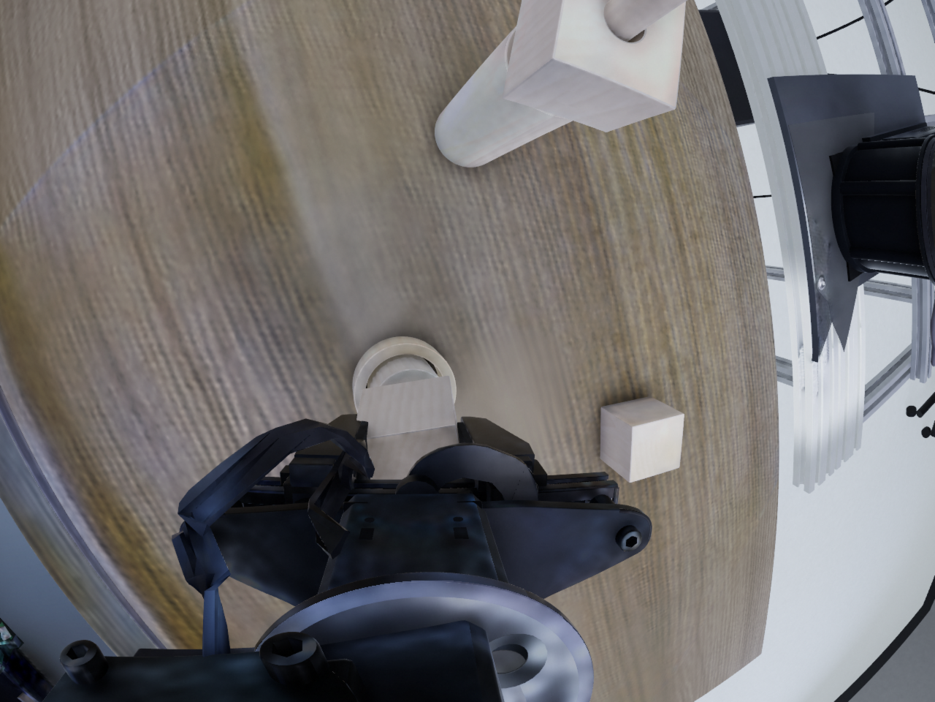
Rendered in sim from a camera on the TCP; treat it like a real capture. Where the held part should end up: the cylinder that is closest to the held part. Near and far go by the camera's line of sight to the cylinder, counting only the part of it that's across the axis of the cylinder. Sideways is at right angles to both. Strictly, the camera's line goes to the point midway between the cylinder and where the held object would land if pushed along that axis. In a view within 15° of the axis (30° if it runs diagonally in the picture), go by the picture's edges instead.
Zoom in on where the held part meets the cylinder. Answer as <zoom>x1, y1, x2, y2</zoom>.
<zoom>340, 300, 520, 480</zoom>
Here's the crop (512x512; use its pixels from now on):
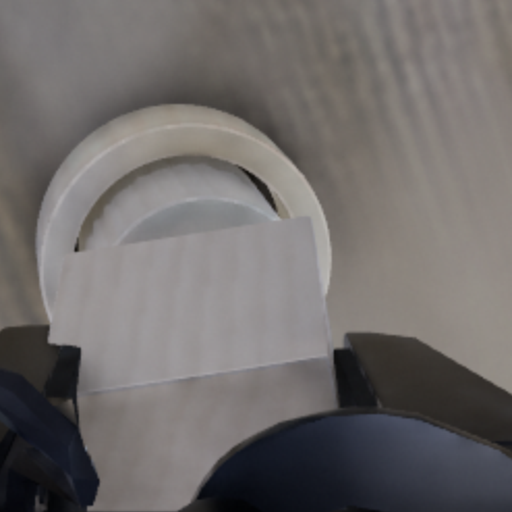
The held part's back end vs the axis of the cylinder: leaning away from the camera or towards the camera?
away
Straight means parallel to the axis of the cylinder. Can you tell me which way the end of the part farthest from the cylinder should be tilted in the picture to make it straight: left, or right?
Right
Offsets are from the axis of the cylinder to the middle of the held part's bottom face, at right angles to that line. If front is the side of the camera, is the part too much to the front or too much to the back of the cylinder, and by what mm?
Too much to the front, 0.8 mm.
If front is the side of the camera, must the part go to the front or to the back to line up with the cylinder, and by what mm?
To the back, 0.8 mm.
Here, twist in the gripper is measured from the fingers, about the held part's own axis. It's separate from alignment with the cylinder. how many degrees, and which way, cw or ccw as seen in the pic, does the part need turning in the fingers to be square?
10° cw
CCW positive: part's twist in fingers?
+10°
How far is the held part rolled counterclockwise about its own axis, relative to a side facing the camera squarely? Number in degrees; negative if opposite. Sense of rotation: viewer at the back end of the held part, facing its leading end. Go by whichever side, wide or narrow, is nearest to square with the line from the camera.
+11
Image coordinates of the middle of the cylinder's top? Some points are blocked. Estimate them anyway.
(205, 306)
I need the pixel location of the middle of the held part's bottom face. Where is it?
(209, 339)
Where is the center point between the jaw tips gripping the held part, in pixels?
(212, 425)
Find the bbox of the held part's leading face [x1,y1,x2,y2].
[62, 213, 345, 451]
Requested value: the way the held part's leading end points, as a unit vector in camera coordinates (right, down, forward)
[-0.10, -0.42, 0.90]
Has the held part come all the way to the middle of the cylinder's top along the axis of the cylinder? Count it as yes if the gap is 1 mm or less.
no
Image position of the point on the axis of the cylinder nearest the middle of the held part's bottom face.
(221, 340)
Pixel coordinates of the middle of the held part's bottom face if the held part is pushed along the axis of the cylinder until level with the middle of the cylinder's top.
(193, 304)
